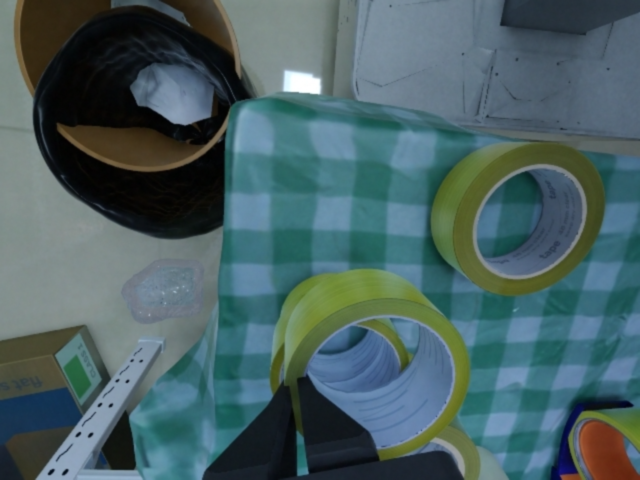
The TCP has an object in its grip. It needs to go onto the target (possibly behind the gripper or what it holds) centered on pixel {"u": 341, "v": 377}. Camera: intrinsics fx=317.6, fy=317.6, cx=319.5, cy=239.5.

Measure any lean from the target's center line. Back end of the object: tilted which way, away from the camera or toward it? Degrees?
Toward the camera, 3°
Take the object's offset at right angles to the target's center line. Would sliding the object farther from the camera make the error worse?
No
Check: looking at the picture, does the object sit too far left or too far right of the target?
Too far right
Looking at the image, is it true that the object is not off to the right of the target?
No
